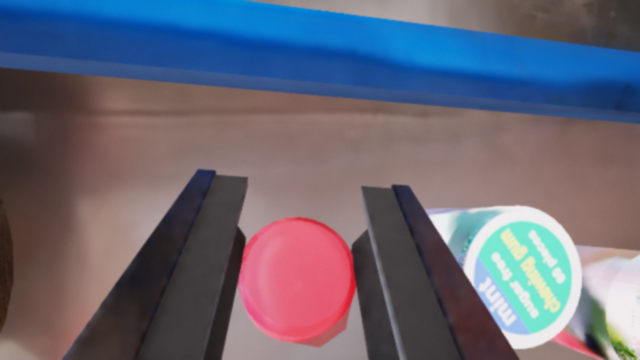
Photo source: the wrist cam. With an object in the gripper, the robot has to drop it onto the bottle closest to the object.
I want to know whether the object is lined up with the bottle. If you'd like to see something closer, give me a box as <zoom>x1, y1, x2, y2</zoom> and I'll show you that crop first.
<zoom>150, 130, 380, 360</zoom>
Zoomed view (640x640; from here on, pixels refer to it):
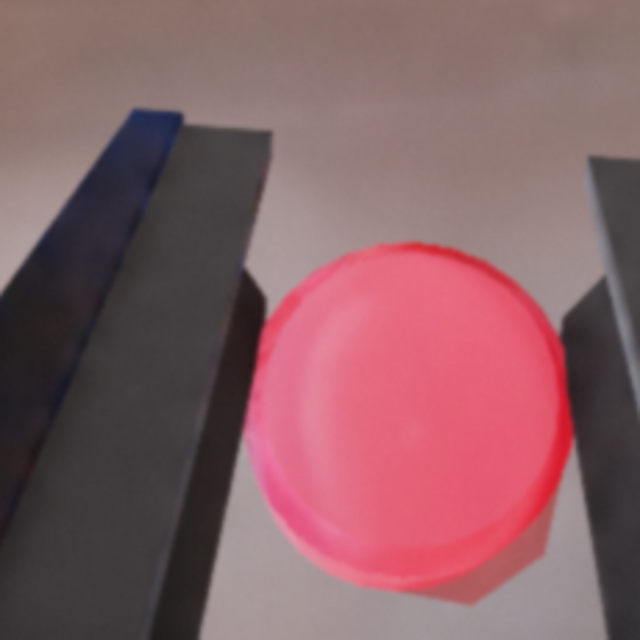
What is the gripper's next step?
Swing the object's back end 6° right and 19° down in the image, pivoting on its leading end. Move the object 6.8 mm right and 6.9 mm down in the image. Then slide it straight on.
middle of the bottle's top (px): x=455, y=490
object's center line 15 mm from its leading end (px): x=410, y=404
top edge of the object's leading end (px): x=399, y=293
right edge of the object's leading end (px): x=546, y=427
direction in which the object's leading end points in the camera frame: [-0.10, 0.40, 0.91]
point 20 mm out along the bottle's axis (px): x=502, y=536
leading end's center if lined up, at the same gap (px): x=468, y=503
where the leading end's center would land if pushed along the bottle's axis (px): x=391, y=426
